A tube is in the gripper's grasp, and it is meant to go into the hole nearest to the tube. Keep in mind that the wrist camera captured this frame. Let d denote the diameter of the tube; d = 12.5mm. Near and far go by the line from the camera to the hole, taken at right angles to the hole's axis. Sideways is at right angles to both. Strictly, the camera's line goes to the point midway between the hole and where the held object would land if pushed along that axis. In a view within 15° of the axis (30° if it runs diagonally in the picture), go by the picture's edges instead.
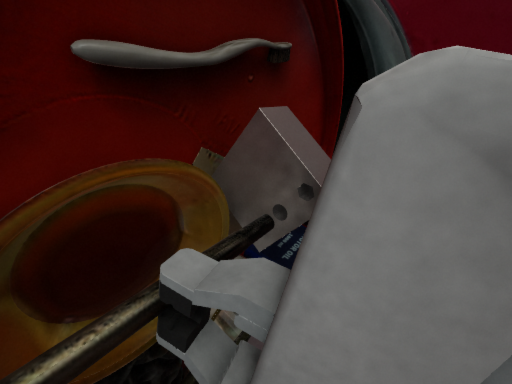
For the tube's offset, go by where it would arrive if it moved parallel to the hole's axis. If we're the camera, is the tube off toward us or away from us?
toward us

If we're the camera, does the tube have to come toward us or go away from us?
away from us

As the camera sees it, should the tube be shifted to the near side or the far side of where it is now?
the far side
